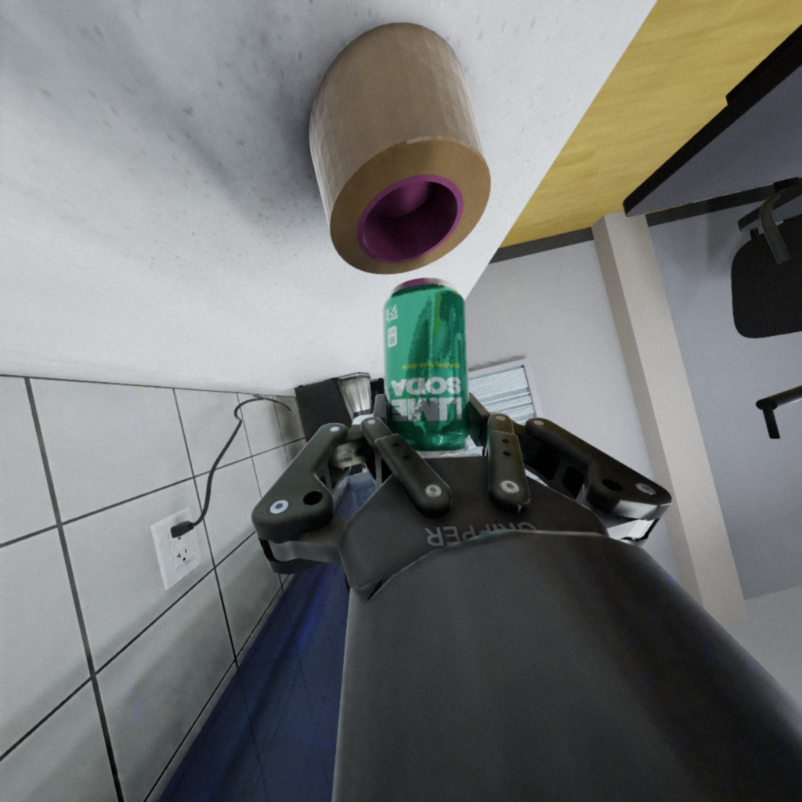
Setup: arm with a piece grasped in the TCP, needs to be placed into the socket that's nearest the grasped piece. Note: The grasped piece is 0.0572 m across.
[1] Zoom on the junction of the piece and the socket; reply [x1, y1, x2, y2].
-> [260, 200, 630, 570]
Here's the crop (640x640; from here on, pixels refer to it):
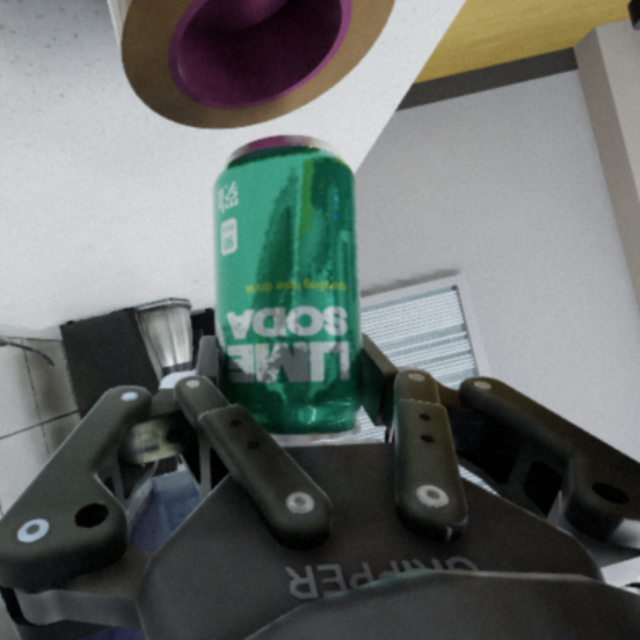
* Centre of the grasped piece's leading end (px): (281, 166)
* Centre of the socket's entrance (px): (259, 49)
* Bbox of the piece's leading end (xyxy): [223, 133, 340, 191]
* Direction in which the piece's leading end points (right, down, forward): [-0.03, -1.00, 0.04]
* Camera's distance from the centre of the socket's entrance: 17.7 cm
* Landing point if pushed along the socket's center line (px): (262, 88)
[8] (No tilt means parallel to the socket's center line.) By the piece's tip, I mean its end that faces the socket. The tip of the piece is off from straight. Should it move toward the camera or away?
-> toward
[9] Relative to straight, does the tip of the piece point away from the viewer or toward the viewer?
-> away
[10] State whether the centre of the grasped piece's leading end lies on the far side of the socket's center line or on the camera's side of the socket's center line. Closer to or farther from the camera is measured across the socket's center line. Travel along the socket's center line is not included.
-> Far side
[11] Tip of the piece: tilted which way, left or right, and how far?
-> 11° to the right
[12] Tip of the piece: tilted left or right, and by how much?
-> Right by 11°
